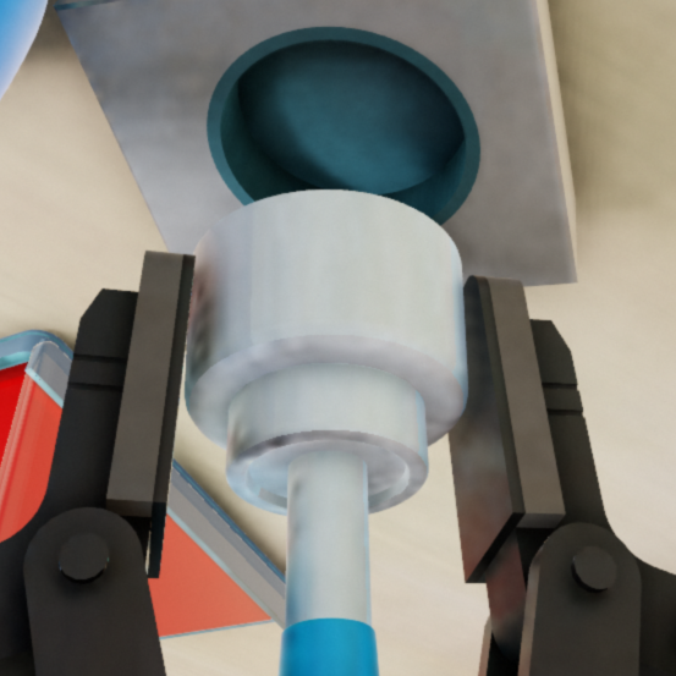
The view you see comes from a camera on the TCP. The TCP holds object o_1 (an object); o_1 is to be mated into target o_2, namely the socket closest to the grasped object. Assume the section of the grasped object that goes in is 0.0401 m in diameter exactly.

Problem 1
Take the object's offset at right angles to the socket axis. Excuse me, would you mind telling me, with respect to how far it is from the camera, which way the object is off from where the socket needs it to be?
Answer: Too far from the camera
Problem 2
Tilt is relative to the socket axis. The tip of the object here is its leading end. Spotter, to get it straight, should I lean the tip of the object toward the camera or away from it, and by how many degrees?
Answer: Away from the camera, 8°
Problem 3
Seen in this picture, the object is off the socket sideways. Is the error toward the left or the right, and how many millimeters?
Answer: Toward the right, 2 mm
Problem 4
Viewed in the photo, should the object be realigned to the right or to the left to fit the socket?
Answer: Left
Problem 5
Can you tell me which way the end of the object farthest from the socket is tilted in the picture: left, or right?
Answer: Right
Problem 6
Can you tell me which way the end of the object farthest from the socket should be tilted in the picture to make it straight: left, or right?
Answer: Left
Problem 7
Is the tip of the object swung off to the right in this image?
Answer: No.
